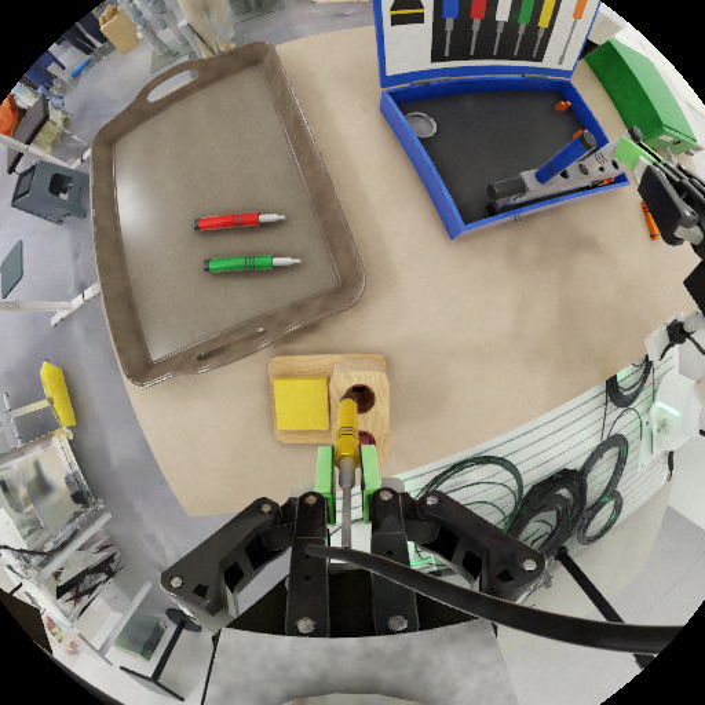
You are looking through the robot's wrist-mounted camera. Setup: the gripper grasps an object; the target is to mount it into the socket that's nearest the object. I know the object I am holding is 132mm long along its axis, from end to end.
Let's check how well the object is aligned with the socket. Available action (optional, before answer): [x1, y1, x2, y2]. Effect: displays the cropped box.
[270, 340, 410, 480]
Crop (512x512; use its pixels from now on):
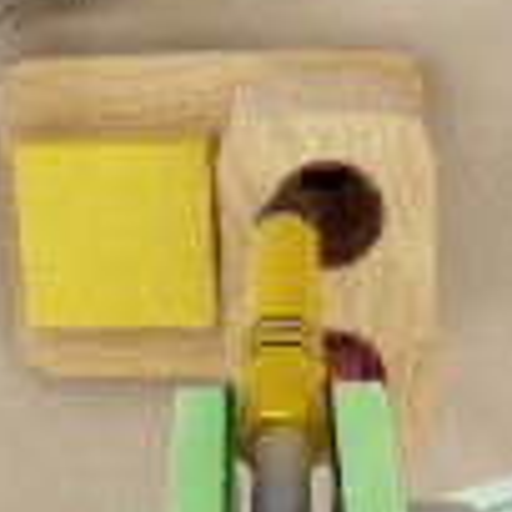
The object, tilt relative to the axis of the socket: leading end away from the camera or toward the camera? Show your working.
If it were straight, the object would be seen about 16° from end-on
It's seen about 25° from end-on
Its rear end leans 25 - 16 = 9° away from the camera, so its leading end points toward the camera
Final answer: Toward
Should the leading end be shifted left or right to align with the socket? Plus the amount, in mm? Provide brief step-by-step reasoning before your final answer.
Leading end at (284, 226), socket at (327, 215)
Gap along the axis ≈ 8.5 mm
Pushed straight in, it lands at (284, 215)
Its miss has a component of 43.1 px left
Scale that way ≈ 4.73 px/mm
Offset = 43.1 / 4.73 = 9.1 mm
Final answer: 9.1 mm right
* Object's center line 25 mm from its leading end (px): (283, 284)
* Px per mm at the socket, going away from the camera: 4.5
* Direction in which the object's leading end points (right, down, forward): [-0.01, -0.27, 0.96]
